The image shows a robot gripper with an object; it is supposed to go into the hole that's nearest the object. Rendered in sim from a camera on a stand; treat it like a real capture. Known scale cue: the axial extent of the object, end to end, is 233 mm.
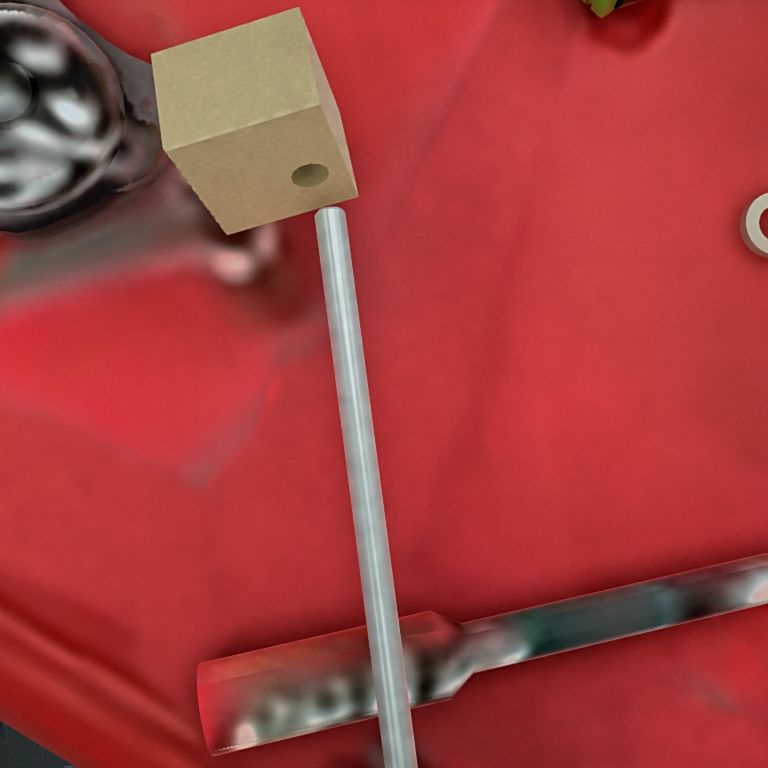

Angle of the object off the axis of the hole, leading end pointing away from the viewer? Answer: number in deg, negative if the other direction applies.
-17
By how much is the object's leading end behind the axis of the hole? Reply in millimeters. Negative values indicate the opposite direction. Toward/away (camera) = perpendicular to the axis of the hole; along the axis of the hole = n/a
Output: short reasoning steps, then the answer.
Leading end at (329, 210), hole at (310, 175)
Gap along the axis ≈ 9.7 mm
Pushed straight in, it lands at (322, 175)
Its miss has a component of 2.1 px away from the viewer
Scale that way ≈ 2.63 px/mm
Offset = 2.1 / 2.63 = 0.8 mm
So: 0.8
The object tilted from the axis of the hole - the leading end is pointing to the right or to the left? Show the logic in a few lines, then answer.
Leading end at (329, 210)
50 mm back along its center line: (356, 428)
If it were straight, that would be at (372, 413)
The difference has a component of 18.7 px to the left
At about 4.68 px/mm, that's 18.7 / 4.68 = 4.0 mm
Its back end leans asin(4.0 / 50) = 5° that way, so its leading end points to the right
So: Right
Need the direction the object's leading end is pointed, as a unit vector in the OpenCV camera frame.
[-0.13, -0.99, 0.09]
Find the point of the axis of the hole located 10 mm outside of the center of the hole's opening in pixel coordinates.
(317, 211)
